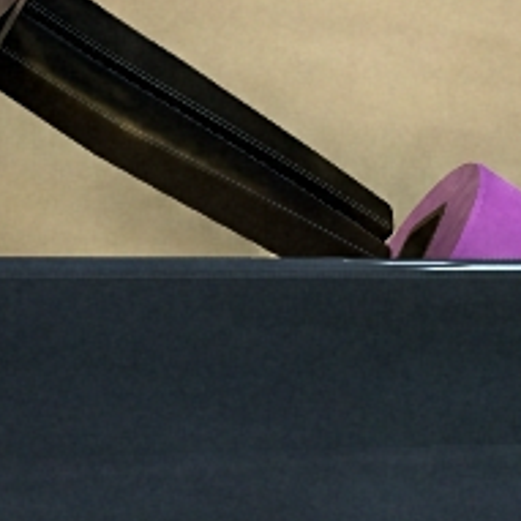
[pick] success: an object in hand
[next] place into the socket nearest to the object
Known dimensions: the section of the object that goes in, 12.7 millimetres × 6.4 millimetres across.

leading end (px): (381, 260)
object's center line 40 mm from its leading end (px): (62, 46)
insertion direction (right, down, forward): [0.83, 0.54, 0.15]
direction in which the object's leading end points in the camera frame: [0.82, 0.55, 0.16]
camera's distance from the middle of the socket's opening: 30.6 cm
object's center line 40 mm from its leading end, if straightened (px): (59, 51)
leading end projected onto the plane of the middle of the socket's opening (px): (398, 271)
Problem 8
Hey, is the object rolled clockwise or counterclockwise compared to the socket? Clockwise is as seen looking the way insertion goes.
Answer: counterclockwise
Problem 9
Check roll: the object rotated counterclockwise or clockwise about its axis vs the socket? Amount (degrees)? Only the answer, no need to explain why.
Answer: counterclockwise, 19 degrees
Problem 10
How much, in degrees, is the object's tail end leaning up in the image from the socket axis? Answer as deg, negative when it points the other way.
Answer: +1
